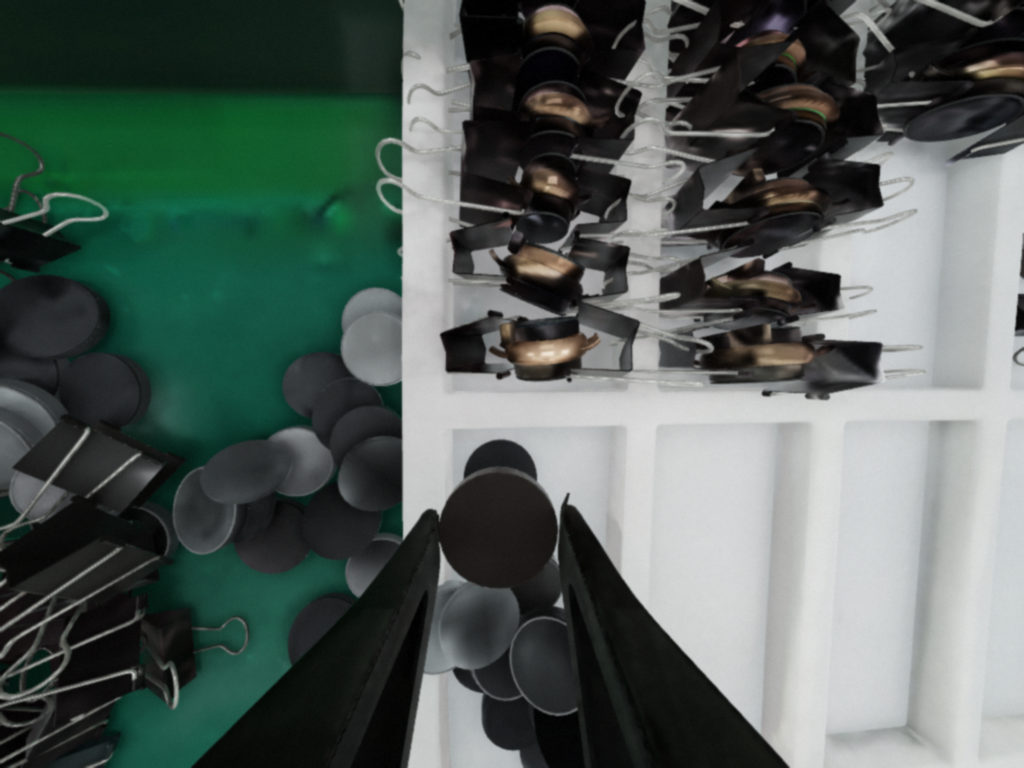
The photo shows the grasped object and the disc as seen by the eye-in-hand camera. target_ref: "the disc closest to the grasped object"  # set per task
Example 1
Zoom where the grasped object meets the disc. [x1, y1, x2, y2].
[380, 340, 640, 600]
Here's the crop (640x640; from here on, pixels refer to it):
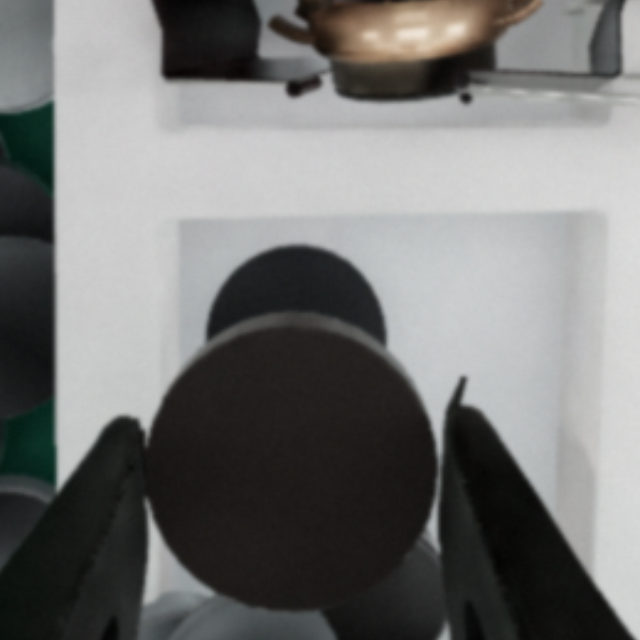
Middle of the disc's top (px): [297, 341]
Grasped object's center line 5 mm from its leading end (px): [292, 464]
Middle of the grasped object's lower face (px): [293, 444]
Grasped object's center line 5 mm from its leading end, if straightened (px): [295, 464]
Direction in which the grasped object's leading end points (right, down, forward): [-0.01, -0.05, 1.00]
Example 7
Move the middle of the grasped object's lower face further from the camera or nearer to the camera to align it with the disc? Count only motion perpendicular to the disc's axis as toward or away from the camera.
Further
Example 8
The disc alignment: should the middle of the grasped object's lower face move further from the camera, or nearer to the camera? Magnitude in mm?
13.4 mm further
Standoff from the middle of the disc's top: 76.7 mm
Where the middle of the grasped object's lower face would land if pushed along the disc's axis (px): [273, 284]
